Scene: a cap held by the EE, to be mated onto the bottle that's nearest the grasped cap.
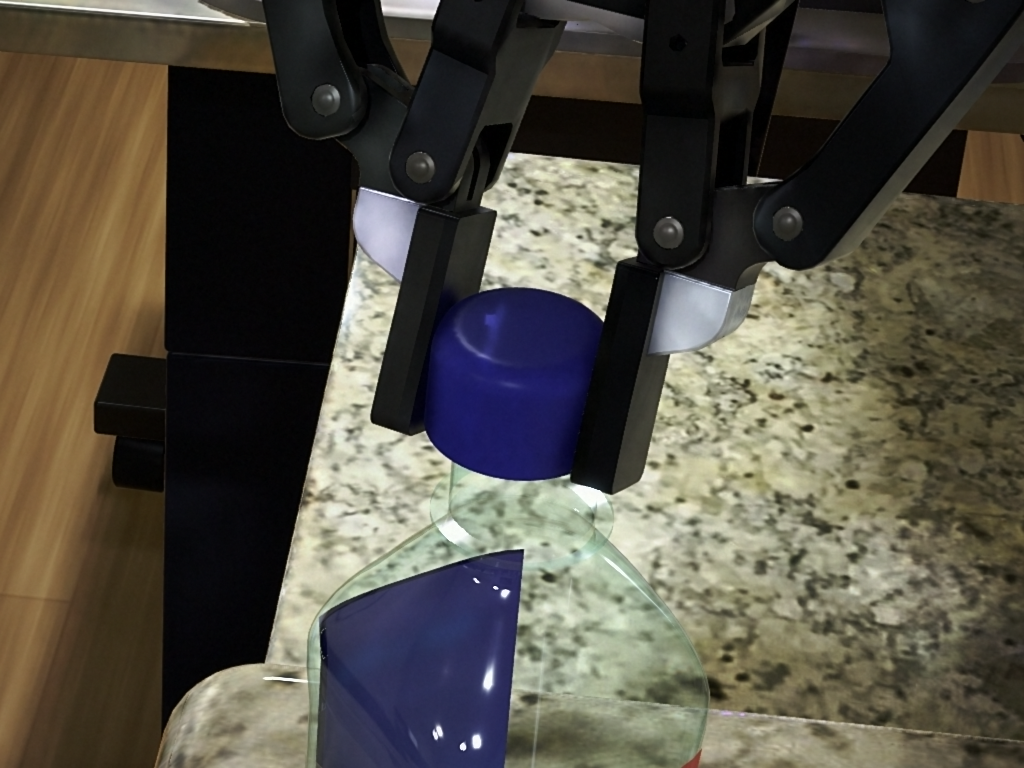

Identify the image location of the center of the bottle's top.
[528, 443]
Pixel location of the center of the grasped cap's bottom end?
[516, 426]
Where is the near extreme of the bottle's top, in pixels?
[524, 487]
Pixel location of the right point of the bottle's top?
[603, 450]
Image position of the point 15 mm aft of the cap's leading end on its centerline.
[523, 353]
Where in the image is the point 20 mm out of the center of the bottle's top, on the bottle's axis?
[537, 344]
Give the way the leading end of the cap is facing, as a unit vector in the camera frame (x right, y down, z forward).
[-0.08, 0.82, 0.57]
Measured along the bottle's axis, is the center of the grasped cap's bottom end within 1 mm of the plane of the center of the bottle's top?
No
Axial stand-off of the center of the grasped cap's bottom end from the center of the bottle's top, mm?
4.3 mm
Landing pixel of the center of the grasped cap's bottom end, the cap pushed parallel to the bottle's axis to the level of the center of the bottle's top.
[514, 447]
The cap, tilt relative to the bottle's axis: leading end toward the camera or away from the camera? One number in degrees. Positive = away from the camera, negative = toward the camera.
+1
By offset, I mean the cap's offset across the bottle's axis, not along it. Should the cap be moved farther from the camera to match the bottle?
Yes
